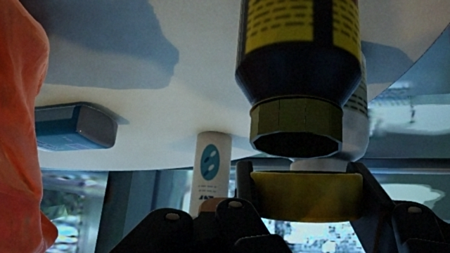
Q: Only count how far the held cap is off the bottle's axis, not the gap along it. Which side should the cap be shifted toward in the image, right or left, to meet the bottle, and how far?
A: Left, 3.5 mm
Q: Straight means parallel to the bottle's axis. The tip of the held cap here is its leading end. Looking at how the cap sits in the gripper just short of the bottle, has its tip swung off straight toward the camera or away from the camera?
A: Its tip has swung 16° toward the camera.
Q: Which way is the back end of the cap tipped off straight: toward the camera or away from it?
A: The back end is tipped away from the camera.
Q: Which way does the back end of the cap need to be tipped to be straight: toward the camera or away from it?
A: The back end needs to be tipped toward the camera.
